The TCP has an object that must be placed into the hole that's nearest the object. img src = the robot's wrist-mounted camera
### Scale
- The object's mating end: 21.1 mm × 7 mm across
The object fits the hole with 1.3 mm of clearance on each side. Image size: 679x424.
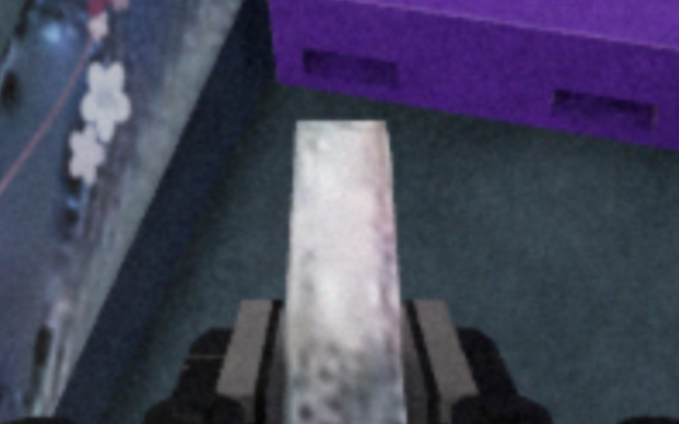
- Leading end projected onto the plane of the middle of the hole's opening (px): (360, 70)
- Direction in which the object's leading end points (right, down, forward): [0.01, -0.63, 0.78]
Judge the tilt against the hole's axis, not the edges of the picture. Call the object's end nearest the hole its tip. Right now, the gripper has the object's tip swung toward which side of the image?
Left
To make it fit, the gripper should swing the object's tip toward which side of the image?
Right
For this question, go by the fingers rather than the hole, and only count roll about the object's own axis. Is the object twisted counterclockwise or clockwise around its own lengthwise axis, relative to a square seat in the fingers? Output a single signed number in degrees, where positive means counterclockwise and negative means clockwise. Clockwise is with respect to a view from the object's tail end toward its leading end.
+1
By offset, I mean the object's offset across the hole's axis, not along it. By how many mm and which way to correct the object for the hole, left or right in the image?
2.4 mm left
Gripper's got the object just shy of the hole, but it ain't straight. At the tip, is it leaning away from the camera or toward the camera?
Away
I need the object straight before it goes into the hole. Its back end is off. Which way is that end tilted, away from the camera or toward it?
Toward the camera.
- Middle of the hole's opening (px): (350, 68)
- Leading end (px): (342, 132)
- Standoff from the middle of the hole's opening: 19.0 mm
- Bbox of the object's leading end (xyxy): [297, 120, 386, 144]
